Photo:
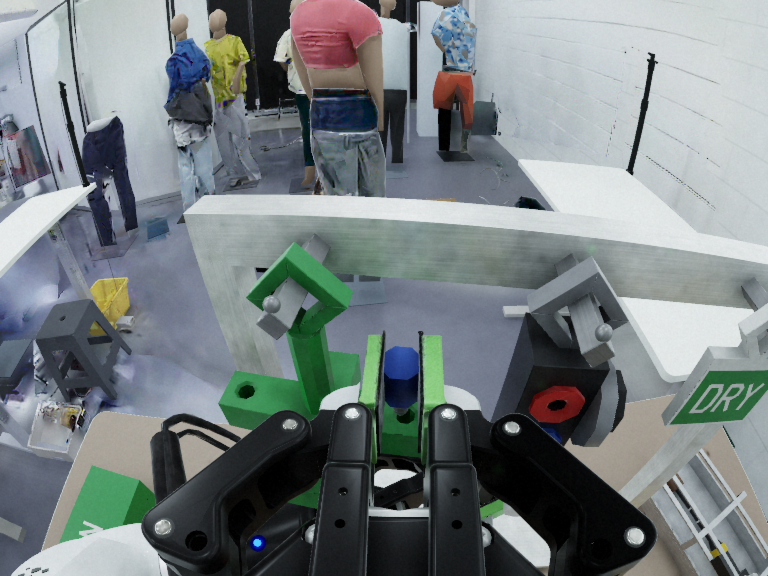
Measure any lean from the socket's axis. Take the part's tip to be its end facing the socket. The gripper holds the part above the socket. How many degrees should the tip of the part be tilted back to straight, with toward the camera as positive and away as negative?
+5°
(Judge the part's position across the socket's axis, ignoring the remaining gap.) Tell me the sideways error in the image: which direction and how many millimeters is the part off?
Left, 2.3 mm
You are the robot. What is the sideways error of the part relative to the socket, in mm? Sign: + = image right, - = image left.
-2.3 mm
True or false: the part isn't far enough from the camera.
True
